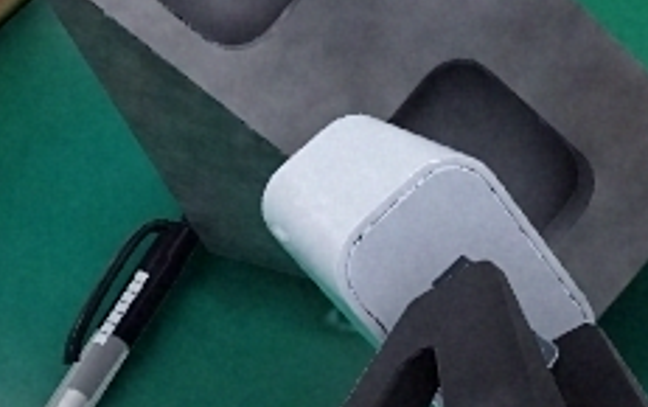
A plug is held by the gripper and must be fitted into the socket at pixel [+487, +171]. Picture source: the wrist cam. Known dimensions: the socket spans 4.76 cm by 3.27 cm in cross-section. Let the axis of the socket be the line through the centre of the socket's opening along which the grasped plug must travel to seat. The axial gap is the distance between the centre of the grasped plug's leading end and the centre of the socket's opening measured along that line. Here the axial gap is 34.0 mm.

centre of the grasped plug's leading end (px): (375, 234)
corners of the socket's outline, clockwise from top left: (455, 39), (611, 180), (516, 292), (353, 161)
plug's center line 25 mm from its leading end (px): (428, 271)
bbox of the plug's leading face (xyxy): [261, 114, 477, 344]
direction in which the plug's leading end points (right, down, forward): [-0.40, -0.22, 0.89]
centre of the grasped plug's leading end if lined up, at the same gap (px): (539, 209)
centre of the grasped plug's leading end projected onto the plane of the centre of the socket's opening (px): (345, 191)
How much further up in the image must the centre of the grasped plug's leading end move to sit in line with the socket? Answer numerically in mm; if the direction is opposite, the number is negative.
2.6
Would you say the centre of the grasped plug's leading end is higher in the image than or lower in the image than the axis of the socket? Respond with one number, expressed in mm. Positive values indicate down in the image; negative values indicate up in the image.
2.6
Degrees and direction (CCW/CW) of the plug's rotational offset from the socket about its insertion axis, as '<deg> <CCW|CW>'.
11.1 CW
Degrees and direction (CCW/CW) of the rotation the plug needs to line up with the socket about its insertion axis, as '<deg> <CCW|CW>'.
11.1 CCW
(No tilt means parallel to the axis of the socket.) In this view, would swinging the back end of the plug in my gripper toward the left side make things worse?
No
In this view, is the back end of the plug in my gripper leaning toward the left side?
No
